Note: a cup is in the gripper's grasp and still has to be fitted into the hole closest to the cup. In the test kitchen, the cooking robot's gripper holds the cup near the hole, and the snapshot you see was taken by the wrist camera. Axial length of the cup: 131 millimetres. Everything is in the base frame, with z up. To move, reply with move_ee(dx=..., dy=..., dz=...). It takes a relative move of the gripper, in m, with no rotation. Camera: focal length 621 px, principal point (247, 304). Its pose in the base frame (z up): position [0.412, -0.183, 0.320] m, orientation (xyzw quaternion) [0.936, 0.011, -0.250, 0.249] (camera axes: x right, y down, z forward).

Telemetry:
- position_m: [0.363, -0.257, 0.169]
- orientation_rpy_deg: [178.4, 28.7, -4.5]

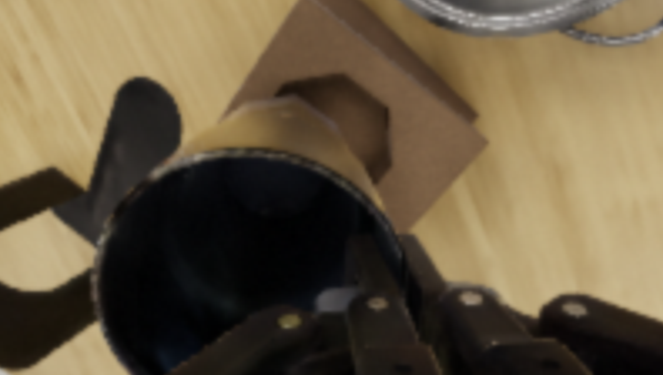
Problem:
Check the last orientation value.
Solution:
[178.4, 28.7, -4.5]
